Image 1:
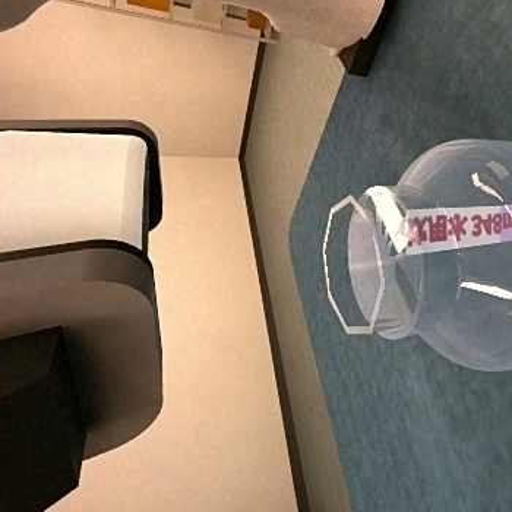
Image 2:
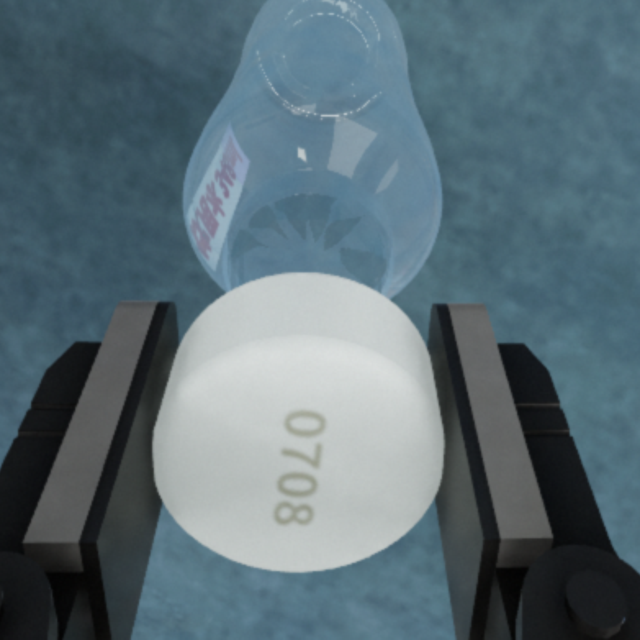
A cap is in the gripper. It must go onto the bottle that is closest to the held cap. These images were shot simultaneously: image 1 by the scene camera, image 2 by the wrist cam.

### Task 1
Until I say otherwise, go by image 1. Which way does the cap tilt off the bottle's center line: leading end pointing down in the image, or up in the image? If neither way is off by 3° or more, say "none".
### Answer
none

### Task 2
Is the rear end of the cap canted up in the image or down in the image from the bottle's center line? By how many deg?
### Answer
down, 1°

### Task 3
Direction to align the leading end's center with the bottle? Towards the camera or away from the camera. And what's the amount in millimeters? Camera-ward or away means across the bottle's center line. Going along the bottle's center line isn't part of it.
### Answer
away, 6 mm

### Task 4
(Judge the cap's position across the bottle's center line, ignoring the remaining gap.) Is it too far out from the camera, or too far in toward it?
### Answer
Too far in toward the camera, 6 mm.

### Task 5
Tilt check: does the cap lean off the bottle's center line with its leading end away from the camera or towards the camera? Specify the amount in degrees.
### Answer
0°

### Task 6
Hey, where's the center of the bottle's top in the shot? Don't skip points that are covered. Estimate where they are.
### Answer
(348, 264)

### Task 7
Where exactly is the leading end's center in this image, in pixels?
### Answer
(145, 252)

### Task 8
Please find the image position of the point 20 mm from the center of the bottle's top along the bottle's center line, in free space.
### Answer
(253, 277)

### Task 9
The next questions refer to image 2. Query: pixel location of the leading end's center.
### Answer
(303, 378)

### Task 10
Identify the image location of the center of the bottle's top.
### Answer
(306, 287)

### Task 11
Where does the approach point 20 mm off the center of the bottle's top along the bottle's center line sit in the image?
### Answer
(300, 354)

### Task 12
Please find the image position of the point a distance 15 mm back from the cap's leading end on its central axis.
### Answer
(299, 460)

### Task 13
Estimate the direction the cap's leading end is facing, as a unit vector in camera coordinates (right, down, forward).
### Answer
[-0.04, -0.35, 0.94]

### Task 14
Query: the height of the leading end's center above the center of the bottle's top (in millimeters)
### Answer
37 mm

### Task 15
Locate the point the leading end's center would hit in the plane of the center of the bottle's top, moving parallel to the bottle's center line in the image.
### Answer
(313, 246)

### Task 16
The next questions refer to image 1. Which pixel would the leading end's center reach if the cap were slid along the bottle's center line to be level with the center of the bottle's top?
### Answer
(358, 232)
